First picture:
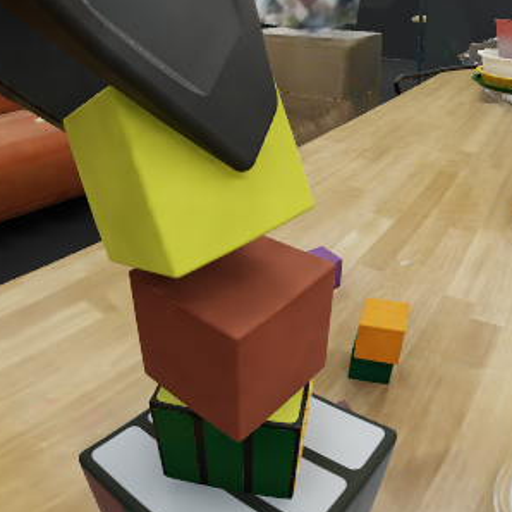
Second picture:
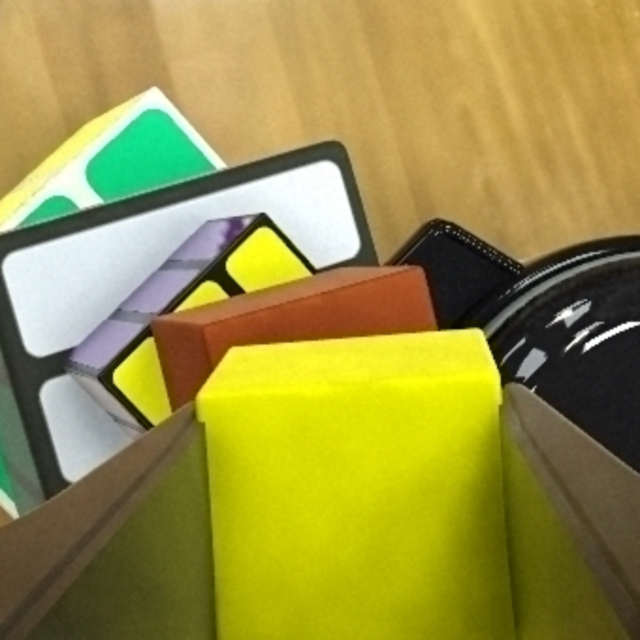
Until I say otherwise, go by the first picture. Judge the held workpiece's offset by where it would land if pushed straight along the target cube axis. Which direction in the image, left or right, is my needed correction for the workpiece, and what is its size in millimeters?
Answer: Right, 4.0 mm
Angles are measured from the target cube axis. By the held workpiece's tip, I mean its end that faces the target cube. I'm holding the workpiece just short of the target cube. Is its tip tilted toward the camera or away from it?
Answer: Toward the camera.
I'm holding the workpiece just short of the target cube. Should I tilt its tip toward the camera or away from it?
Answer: Away from the camera.
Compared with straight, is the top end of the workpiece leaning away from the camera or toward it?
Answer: Away
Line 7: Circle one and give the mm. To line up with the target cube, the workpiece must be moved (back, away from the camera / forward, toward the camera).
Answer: Back, away from the camera, 1.9 mm
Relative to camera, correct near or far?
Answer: Far
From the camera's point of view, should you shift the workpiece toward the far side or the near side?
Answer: The far side
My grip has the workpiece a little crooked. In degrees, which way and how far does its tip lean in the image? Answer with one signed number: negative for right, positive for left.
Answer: -15.9°
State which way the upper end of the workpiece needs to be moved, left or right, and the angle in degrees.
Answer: Right, 15.9 degrees
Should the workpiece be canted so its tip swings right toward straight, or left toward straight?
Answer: Left
